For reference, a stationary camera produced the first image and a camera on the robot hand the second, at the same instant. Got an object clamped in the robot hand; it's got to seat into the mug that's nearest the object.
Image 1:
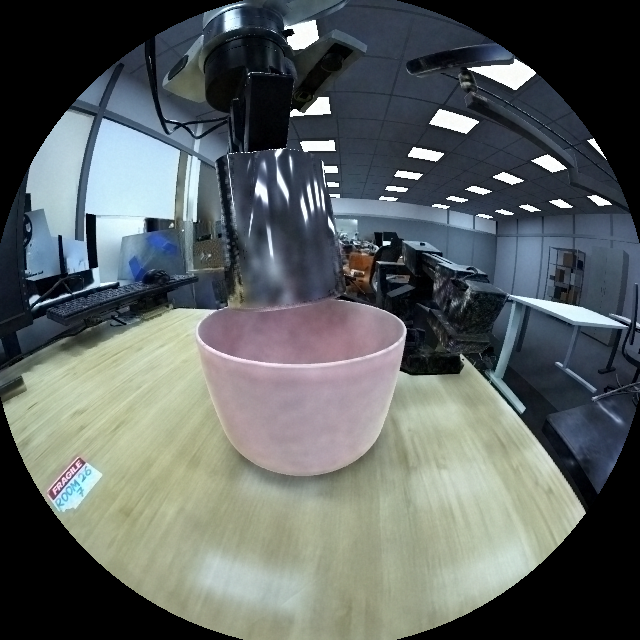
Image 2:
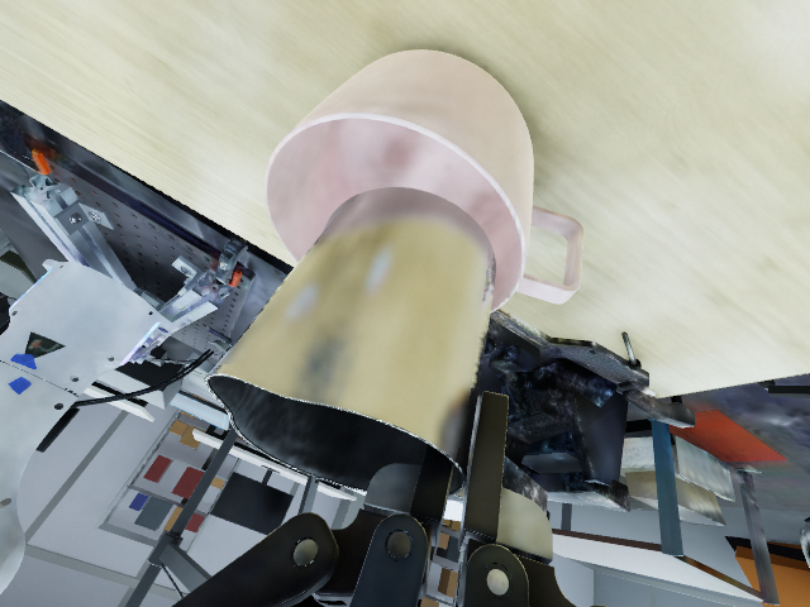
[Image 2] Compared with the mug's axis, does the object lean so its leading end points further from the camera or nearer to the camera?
further
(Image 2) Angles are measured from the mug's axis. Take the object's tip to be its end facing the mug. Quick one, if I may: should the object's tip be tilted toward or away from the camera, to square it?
Toward
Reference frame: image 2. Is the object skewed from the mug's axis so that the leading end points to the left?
yes
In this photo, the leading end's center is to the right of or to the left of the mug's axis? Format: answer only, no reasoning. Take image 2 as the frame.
right
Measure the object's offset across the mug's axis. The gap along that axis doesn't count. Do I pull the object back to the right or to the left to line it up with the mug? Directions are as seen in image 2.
left
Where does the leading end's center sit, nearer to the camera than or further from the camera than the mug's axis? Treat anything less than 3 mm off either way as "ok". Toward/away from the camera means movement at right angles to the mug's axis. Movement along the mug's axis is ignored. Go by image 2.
nearer
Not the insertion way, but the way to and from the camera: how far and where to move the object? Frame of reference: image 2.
8.6 mm farther from the camera
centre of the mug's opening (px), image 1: (300, 318)
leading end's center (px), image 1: (287, 298)
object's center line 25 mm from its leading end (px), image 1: (282, 260)
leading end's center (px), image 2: (407, 263)
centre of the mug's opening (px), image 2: (387, 249)
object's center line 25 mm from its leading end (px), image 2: (394, 305)
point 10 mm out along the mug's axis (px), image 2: (379, 264)
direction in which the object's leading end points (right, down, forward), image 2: [0.21, -0.73, 0.65]
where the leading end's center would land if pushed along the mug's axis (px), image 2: (413, 248)
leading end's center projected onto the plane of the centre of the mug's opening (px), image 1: (287, 313)
